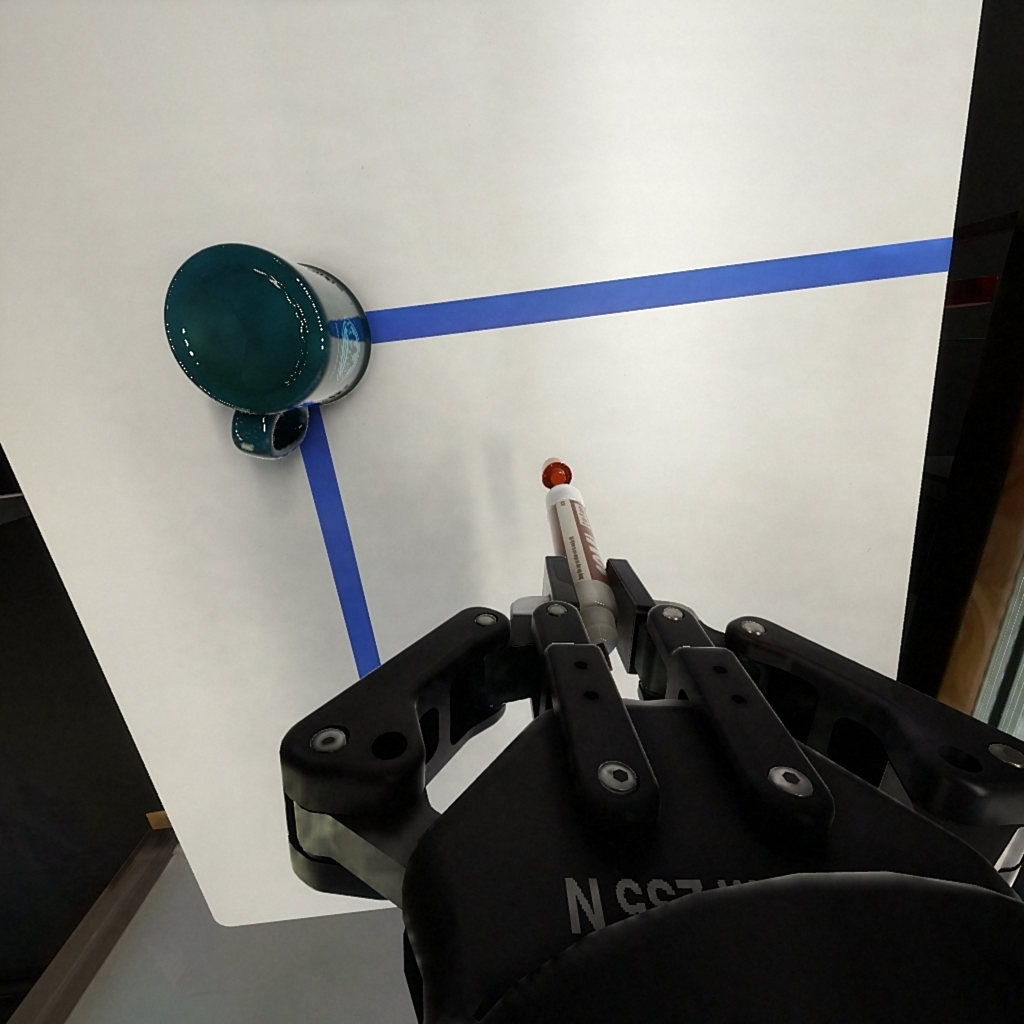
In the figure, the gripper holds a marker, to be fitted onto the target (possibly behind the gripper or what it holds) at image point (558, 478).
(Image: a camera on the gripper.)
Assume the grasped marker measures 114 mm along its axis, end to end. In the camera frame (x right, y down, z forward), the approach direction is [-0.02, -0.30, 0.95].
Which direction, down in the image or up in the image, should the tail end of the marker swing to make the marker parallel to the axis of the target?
up
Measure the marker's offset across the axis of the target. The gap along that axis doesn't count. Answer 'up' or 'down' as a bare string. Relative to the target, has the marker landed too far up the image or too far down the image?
up
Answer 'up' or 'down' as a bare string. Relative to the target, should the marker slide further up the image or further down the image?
down
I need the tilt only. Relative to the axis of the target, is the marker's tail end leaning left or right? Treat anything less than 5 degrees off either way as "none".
none
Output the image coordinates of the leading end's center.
(563, 500)
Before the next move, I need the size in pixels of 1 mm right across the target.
1.7
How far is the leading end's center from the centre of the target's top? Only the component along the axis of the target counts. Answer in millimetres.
59 mm
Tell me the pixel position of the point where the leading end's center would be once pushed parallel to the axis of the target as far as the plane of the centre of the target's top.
(551, 472)
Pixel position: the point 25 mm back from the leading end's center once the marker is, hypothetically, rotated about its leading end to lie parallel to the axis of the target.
(570, 517)
